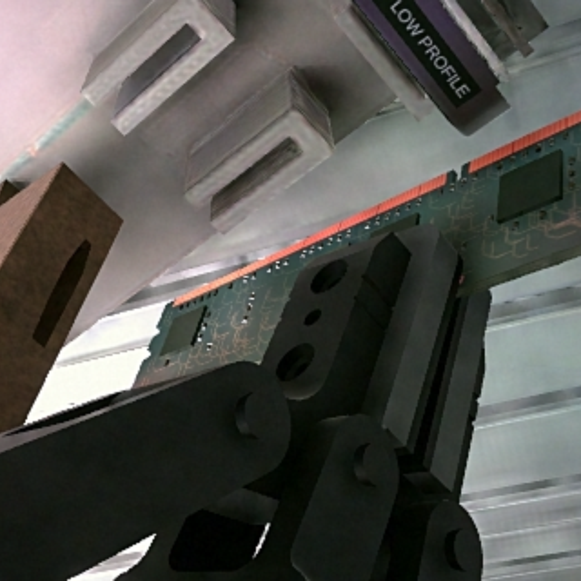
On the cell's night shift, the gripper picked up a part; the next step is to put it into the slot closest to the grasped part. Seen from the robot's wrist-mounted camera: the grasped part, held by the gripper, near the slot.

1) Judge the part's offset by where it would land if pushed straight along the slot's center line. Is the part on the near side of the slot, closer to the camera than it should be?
No
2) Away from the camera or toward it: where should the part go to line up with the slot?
Toward it
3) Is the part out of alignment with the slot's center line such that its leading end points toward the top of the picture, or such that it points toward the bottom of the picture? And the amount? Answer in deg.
Up, 1 degree
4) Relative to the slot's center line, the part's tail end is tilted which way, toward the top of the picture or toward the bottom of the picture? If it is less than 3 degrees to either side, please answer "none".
none
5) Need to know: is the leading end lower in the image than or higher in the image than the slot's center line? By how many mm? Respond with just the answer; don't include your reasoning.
Lower, 21.1 mm
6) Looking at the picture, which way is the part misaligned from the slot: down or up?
Down
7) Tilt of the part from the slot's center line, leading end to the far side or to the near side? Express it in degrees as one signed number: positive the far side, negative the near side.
1
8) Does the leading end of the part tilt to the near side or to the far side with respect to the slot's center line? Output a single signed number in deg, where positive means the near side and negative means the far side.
-1
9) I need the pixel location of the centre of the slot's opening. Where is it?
[64, 288]
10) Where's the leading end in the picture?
[146, 356]
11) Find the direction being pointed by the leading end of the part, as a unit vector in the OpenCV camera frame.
[-0.65, 0.33, 0.68]
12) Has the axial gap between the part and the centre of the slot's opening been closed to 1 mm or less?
No
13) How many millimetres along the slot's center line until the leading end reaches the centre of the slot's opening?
11.8 mm
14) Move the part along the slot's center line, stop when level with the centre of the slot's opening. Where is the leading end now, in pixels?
[111, 371]
